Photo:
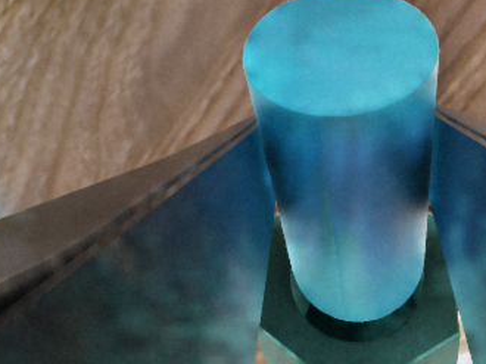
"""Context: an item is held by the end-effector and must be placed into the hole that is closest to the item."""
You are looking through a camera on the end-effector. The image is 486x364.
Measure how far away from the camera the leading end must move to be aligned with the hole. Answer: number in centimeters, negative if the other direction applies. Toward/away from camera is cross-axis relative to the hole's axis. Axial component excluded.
0.0
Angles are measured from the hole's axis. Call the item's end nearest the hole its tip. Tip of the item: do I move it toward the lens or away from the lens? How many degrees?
Toward the lens, 3°
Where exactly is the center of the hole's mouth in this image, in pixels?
(356, 267)
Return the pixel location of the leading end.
(357, 250)
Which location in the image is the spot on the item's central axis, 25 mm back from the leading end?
(351, 181)
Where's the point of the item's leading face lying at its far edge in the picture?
(350, 191)
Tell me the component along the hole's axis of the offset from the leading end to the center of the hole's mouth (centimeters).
0.7
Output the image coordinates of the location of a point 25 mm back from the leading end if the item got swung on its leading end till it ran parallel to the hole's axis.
(349, 176)
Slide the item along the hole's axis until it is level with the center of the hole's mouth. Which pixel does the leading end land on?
(358, 266)
